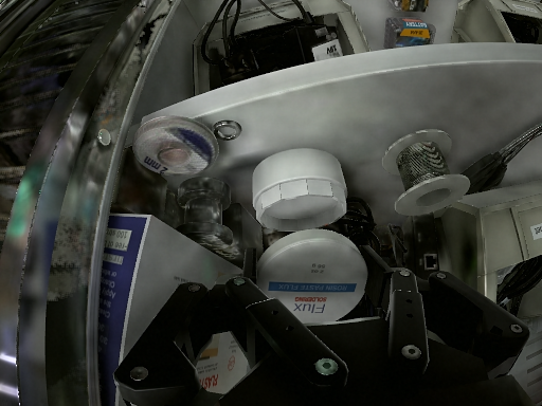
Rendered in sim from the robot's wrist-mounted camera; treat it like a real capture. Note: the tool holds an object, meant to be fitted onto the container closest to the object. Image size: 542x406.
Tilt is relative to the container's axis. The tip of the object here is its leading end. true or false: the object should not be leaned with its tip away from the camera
true

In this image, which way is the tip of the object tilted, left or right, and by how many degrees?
Left, 5.3 degrees

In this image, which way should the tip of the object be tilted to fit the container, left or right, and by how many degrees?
Right, 5.3 degrees

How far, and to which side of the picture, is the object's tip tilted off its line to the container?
5.3° to the left
